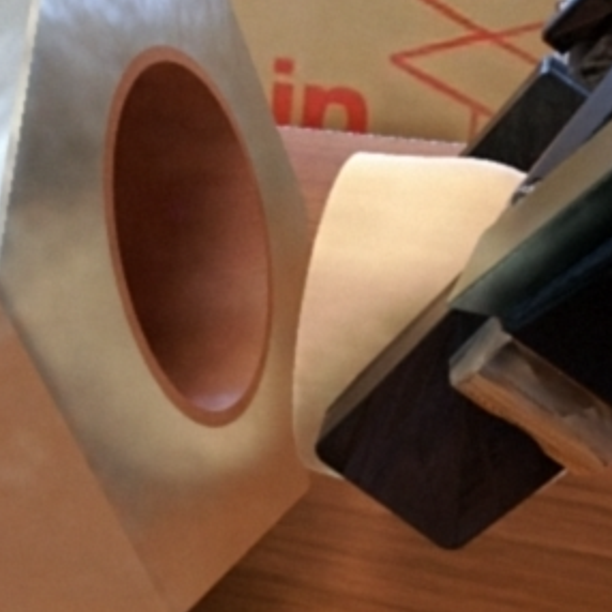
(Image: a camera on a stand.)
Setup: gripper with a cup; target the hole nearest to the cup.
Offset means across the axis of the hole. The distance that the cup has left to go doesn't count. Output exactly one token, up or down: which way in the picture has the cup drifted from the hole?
down
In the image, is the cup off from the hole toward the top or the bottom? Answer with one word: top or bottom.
bottom
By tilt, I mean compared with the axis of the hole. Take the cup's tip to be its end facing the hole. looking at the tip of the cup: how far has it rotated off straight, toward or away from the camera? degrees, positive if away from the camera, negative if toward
-5°
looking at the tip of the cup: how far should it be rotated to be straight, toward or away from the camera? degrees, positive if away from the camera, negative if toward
+5°
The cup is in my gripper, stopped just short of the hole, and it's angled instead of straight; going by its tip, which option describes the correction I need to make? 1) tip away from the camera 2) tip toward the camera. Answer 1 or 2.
1
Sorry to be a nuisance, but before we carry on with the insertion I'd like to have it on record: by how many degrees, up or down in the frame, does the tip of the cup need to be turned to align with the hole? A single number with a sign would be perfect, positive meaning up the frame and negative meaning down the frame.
-17°
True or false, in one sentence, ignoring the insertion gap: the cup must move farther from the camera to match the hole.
False, it must not move farther from the camera.
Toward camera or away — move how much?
15.0 mm toward the camera.
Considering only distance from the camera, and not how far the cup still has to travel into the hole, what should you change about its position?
Move it closer to the camera
